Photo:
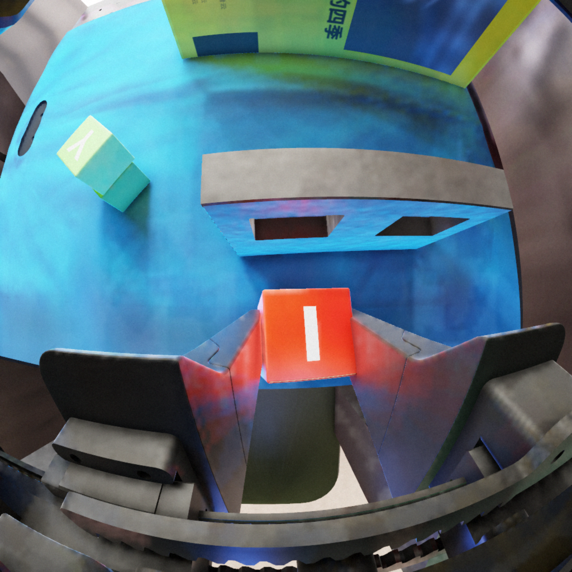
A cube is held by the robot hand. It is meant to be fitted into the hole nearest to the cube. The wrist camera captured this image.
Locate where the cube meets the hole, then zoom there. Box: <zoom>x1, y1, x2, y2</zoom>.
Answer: <zoom>120, 140, 410, 430</zoom>
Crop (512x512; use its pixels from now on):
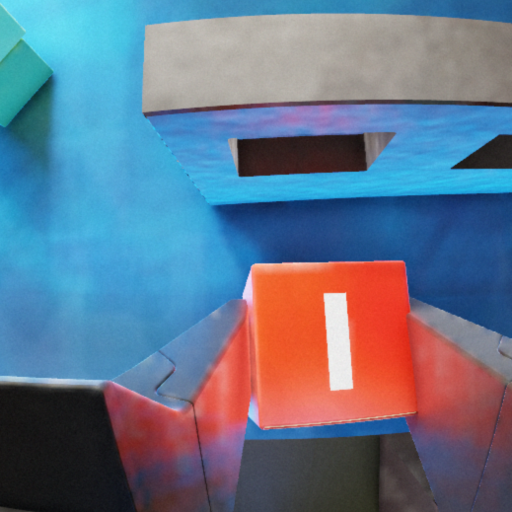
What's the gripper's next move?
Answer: Tilt the cube's rear end 11 degrees further from the camera, pivoting on its leading end. Roll it 7 degrees anticlockwise, as seen from its rear end. Shift the cube 5.6 mm further from the camera. Then slide it straight in.
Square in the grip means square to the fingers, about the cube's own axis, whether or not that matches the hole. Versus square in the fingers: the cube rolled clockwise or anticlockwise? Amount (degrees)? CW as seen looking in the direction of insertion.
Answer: 7 degrees clockwise
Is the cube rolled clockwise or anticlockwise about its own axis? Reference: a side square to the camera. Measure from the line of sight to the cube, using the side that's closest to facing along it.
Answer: Clockwise
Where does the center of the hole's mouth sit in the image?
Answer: x=307, y=156
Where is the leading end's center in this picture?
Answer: x=315, y=278
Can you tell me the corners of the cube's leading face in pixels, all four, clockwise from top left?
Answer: x=251, y=262, x=406, y=259, x=362, y=289, x=242, y=292
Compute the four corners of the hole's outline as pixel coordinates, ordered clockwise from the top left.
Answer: x=227, y=138, x=397, y=131, x=366, y=171, x=238, y=177
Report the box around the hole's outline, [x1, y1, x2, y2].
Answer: [227, 131, 397, 177]
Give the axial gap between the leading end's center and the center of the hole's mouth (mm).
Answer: 28.2
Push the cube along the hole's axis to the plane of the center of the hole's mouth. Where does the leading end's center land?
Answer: x=307, y=150
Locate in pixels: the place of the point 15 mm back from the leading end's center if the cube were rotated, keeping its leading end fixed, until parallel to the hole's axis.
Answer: x=319, y=347
